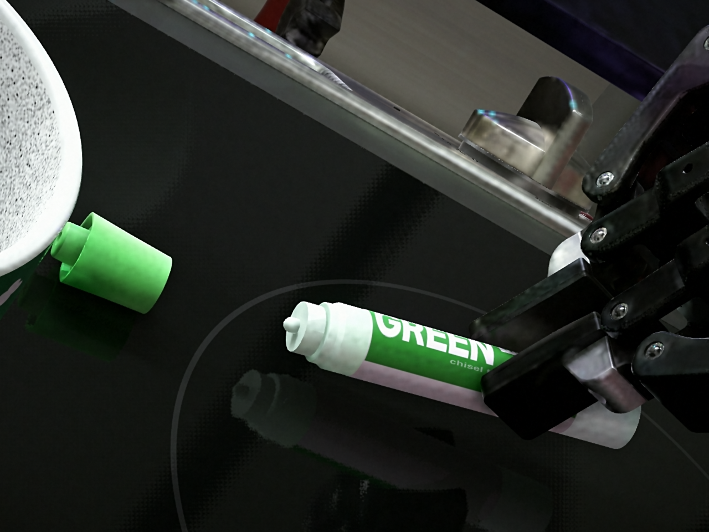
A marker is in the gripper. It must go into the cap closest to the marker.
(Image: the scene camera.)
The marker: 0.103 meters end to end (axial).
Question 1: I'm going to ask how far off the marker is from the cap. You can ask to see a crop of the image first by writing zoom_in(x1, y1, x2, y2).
zoom_in(60, 70, 440, 450)
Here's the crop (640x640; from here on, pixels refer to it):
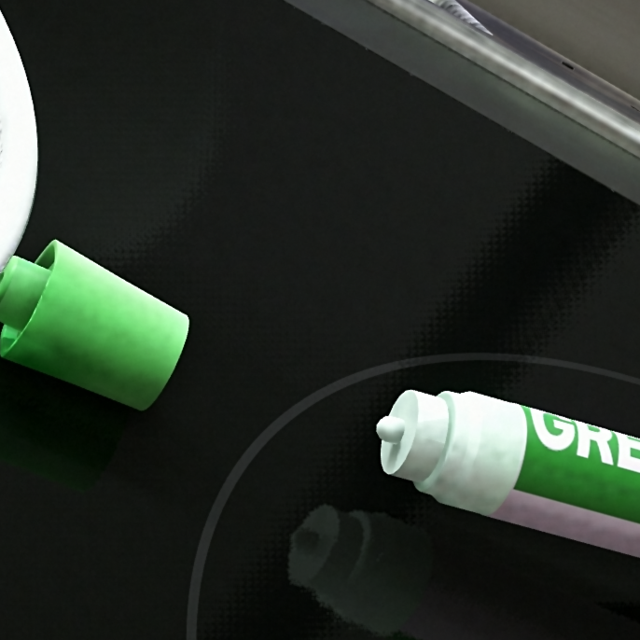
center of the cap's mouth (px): [163, 363]
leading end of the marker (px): [377, 425]
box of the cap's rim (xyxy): [140, 320, 186, 406]
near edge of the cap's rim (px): [173, 368]
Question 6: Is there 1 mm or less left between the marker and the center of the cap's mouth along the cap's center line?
no
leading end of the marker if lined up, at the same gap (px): [363, 458]
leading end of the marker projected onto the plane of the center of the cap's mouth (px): [178, 329]
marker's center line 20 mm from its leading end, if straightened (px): [489, 479]
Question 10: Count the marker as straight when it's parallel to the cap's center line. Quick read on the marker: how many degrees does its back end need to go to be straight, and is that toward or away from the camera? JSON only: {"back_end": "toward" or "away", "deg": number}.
{"back_end": "toward", "deg": 4.5}
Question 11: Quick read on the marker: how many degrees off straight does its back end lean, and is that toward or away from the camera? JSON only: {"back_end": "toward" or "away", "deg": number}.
{"back_end": "away", "deg": 4.5}
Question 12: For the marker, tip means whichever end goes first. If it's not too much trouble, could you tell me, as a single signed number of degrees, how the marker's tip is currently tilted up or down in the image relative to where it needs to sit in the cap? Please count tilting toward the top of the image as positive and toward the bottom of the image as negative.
-9.6°
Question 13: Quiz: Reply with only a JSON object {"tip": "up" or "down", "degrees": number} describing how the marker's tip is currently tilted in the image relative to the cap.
{"tip": "down", "degrees": 9.6}
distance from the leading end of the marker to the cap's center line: 6 mm
